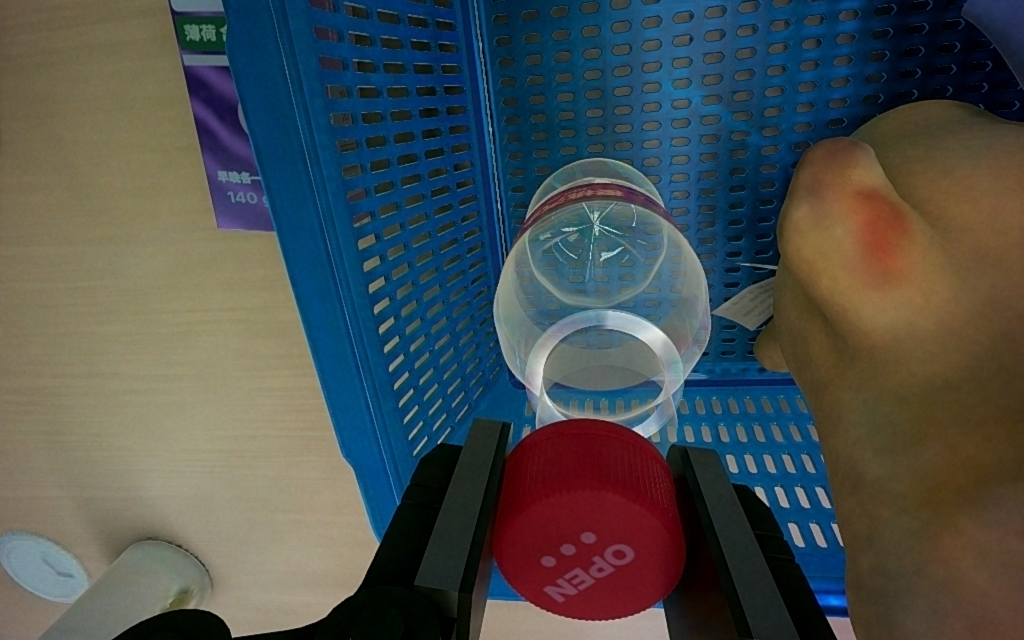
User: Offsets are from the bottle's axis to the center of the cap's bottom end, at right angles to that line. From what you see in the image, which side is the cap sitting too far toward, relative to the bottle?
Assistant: The left
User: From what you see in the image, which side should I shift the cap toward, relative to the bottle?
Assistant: The right
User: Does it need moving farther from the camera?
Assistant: No.
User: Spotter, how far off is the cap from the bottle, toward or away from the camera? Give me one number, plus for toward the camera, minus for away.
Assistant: -7.2 mm
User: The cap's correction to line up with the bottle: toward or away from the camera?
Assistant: Toward
